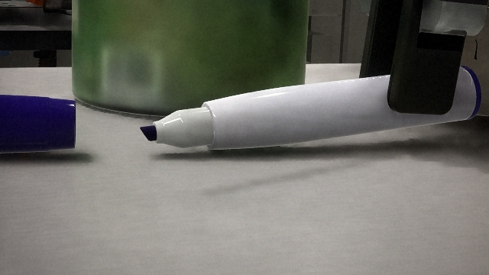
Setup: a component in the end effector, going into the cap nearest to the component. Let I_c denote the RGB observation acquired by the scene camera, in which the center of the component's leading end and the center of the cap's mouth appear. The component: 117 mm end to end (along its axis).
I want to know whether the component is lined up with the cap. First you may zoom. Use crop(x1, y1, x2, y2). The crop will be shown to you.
crop(20, 20, 270, 270)
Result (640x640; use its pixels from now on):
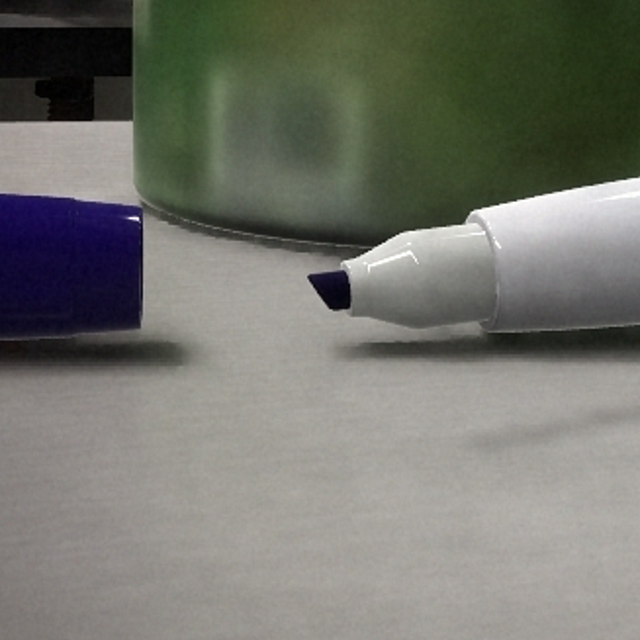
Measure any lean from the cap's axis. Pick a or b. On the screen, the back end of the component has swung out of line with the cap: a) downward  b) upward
b
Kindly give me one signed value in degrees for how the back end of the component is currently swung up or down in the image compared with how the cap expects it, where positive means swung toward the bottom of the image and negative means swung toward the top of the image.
-8°
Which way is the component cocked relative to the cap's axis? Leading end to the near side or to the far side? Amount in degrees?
Near side, 10°
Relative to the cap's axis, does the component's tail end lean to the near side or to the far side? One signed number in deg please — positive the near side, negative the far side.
-10
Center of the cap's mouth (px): (141, 268)
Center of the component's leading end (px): (308, 286)
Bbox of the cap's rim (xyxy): [140, 215, 143, 321]
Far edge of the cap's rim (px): (143, 268)
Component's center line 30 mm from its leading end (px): (544, 256)
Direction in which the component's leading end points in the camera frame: [-0.93, 0.13, -0.33]
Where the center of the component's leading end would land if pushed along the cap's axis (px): (141, 285)
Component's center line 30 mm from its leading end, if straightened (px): (556, 288)
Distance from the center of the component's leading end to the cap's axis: 2.1 mm
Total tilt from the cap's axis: 13°
